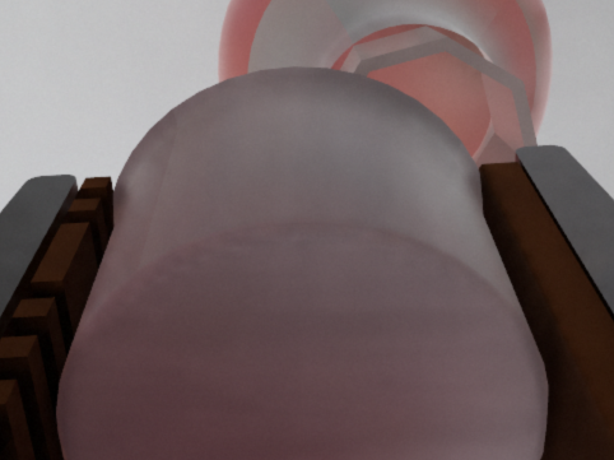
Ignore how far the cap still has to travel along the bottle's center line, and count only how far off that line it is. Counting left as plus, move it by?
-13 mm
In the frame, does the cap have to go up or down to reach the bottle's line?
It has to go up in the frame.
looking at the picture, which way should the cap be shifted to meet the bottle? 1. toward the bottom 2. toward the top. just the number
2
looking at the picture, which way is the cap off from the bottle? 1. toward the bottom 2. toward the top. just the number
1
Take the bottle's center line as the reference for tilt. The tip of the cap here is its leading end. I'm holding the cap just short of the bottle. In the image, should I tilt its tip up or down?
Down
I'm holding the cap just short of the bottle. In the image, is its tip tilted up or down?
Up
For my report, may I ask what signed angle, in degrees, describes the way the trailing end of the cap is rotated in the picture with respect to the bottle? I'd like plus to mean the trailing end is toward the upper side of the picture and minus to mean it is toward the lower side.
-13°
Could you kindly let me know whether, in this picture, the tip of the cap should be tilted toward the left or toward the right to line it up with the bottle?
The tip should be tilted toward the right.
